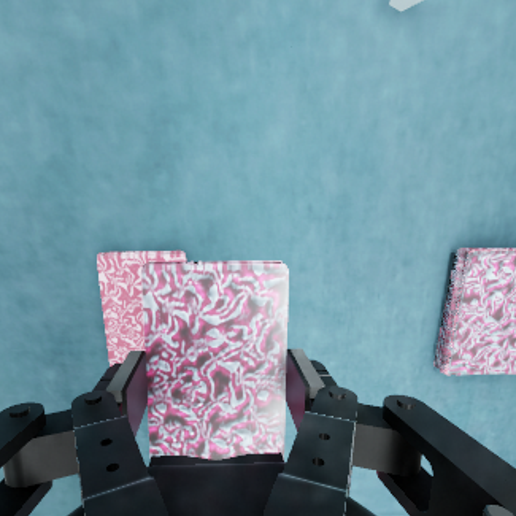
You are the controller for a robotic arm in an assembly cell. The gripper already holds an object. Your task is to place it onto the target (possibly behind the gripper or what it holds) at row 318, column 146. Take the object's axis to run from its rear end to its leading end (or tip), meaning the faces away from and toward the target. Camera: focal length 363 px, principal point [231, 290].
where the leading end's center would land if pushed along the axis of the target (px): [217, 296]
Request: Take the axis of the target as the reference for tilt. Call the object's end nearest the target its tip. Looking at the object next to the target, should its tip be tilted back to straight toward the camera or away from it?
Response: Its tip should be tilted back toward the camera.
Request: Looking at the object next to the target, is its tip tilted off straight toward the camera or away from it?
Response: Its tip is tilted off away from the camera.
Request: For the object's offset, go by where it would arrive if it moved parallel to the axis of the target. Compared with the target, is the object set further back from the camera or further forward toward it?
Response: Further forward
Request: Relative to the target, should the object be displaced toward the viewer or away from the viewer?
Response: Away from the viewer
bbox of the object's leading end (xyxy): [141, 260, 285, 466]
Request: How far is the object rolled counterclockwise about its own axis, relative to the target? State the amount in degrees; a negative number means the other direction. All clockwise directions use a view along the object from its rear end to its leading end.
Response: 0
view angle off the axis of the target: 24°
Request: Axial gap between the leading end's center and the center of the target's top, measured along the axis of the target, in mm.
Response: Hard to tell from this far: roughly 79 to 106 mm. A closer look would settle it.
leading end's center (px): [216, 367]
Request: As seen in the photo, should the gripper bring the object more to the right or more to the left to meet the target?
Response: It should bring it more to the left.
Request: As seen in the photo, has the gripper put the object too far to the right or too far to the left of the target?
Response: It has put it too far to the right.
